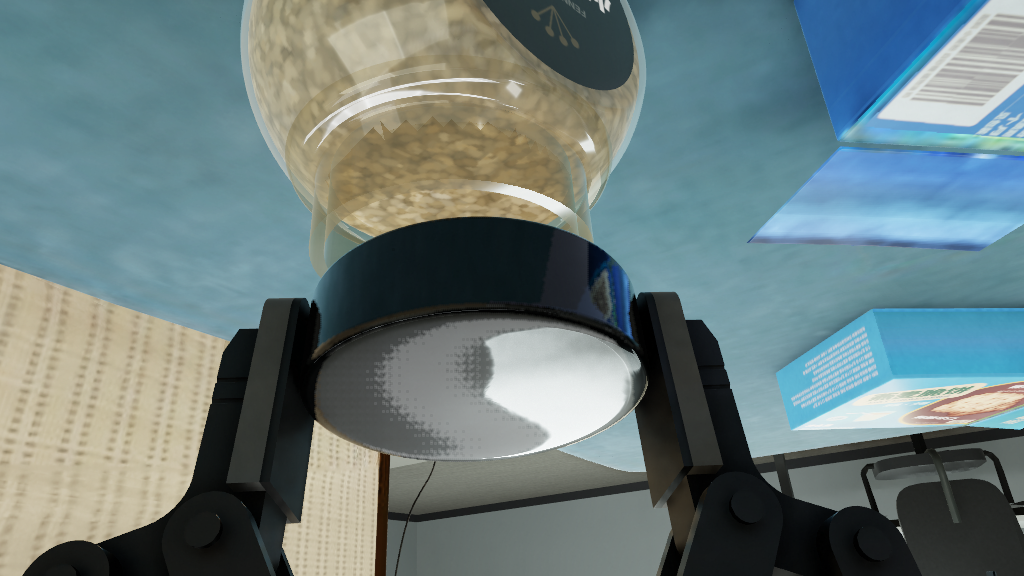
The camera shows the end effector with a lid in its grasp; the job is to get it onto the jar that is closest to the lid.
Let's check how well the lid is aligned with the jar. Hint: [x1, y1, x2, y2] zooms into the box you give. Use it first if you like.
[240, 0, 810, 570]
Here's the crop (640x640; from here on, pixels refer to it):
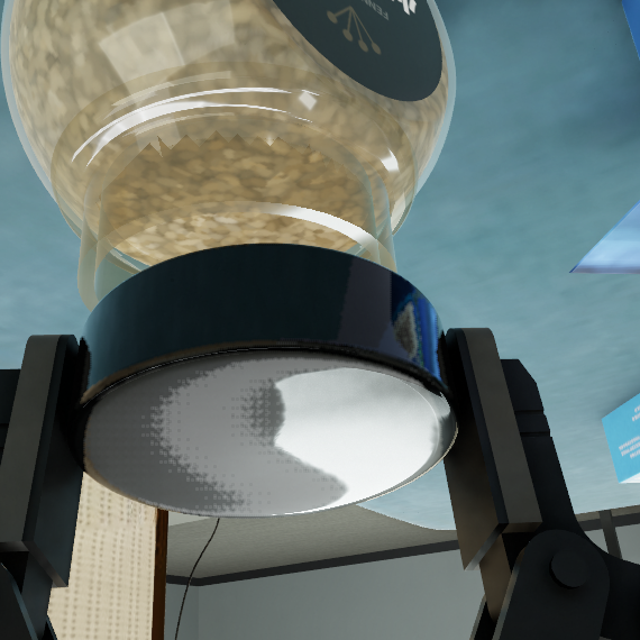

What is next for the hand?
Swing the lid's back end 9° to the far side, pivoting on its leading end. Move the lid 4.3 mm left. Then slide it straight on.

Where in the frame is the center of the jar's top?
(240, 294)

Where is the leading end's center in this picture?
(265, 360)

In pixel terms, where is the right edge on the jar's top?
(397, 291)

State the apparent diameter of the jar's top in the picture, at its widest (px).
318

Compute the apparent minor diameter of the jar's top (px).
155

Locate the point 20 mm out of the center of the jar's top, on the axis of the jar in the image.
(242, 390)

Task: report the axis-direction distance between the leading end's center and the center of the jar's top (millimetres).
14.2

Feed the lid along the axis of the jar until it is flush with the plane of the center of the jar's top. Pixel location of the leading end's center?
(262, 293)
